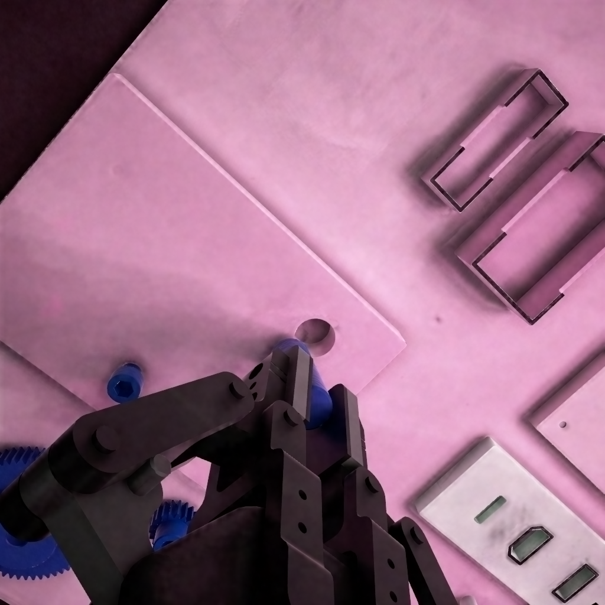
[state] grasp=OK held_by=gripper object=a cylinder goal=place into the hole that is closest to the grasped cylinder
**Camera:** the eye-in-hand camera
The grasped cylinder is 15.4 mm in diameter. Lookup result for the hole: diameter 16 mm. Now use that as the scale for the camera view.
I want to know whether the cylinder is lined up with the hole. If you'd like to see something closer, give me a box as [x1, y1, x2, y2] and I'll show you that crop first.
[230, 280, 380, 430]
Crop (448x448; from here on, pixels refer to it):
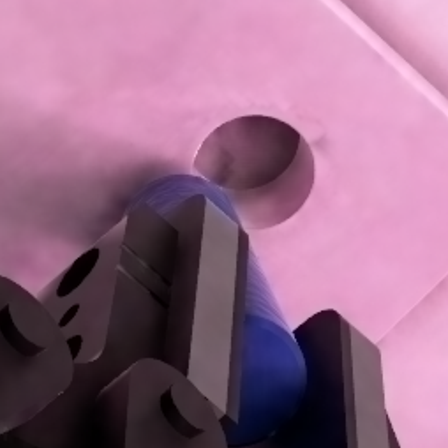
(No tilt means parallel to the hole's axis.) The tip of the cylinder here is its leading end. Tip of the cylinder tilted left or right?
Left
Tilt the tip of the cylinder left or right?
Right
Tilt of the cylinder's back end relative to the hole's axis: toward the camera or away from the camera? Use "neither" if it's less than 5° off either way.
neither
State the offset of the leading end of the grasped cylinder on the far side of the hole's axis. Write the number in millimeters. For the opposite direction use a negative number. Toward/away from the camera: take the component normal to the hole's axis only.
3.5
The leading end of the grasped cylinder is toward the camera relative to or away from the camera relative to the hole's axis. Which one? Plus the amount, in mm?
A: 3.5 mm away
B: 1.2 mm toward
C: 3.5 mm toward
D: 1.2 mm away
A
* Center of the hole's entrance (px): (253, 173)
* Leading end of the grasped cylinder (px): (178, 228)
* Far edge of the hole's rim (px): (265, 228)
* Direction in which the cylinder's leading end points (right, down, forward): [-0.14, -0.26, 0.96]
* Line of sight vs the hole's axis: 22°
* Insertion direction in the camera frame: [-0.09, -0.31, 0.95]
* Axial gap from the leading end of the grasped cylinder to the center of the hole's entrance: 4.1 mm
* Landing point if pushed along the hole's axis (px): (176, 216)
